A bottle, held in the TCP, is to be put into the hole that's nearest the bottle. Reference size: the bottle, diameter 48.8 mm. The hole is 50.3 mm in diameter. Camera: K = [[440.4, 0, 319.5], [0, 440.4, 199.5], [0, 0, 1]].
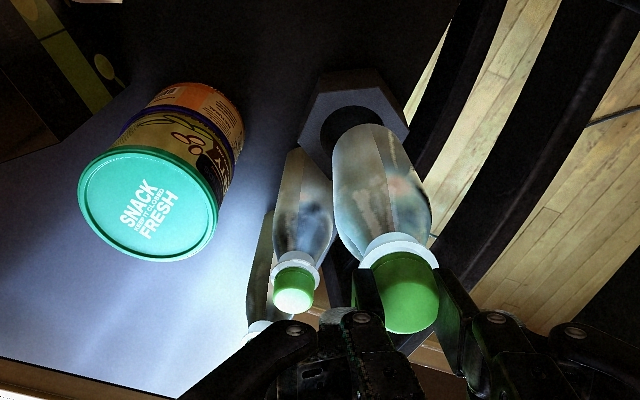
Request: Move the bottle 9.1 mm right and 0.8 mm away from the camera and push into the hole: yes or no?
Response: No. That move goes the wrong way. Swing the bottle's rear end 2° left and 9° away from the camera, pivoting on its leading end. Move the bottle 9.1 mm left and 0.8 mm away from the camera. Then push it straight in.
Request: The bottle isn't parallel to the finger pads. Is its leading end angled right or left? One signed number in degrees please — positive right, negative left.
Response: 0
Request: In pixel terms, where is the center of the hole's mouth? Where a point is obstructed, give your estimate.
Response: (352,136)
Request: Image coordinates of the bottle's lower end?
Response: (367,158)
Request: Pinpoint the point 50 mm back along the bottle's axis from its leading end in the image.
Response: (375,186)
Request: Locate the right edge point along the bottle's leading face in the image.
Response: (403,154)
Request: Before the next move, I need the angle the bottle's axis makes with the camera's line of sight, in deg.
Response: 19°
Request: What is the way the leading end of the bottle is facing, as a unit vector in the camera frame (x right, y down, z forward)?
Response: [0.02, -0.41, 0.91]
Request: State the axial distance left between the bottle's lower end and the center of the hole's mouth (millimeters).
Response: 38.3 mm
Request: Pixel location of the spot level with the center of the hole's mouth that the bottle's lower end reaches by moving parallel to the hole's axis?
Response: (364,134)
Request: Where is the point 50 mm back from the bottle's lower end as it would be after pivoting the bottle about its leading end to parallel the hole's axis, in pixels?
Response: (373,198)
